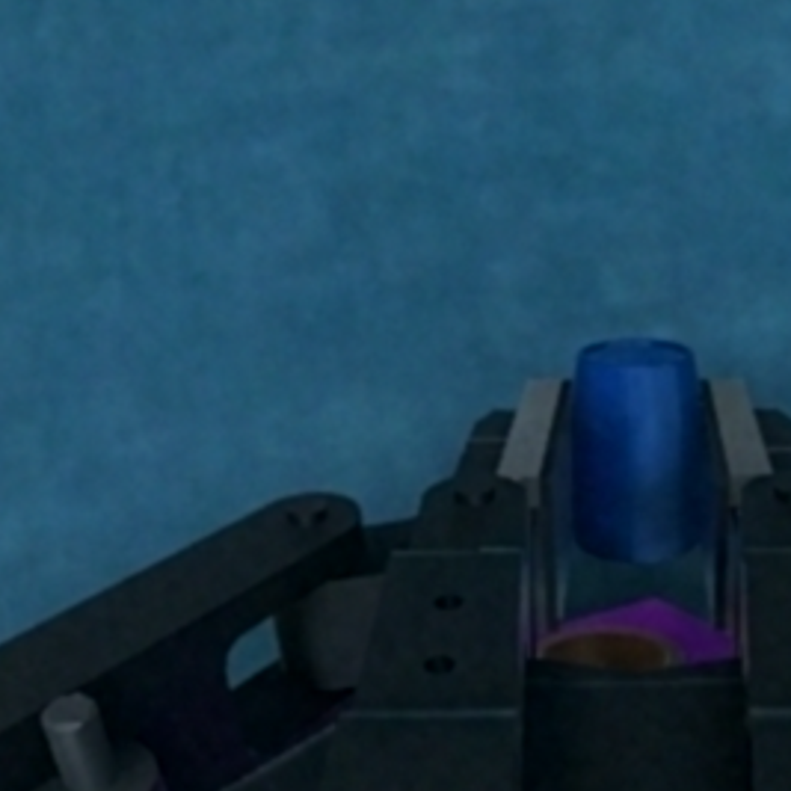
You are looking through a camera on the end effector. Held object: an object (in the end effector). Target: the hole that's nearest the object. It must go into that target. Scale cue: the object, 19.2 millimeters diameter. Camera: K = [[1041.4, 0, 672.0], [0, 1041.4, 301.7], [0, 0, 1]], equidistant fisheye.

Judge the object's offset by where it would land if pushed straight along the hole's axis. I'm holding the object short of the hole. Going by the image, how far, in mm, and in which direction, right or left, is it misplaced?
5.9 mm, right

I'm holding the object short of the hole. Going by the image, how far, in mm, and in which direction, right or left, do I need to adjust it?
5.9 mm, left

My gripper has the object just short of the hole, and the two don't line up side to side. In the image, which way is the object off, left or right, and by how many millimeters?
Right, 5.9 mm

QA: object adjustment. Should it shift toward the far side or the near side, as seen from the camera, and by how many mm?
Near side, 2.8 mm

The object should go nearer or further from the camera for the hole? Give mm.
Nearer, 2.8 mm.

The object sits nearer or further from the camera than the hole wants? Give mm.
Further, 2.8 mm.

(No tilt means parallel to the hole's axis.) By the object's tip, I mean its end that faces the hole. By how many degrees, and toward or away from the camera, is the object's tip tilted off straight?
5 degrees, away from the camera.

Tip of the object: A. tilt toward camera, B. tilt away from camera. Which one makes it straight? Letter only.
A

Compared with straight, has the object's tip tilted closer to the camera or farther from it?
Farther from the camera.
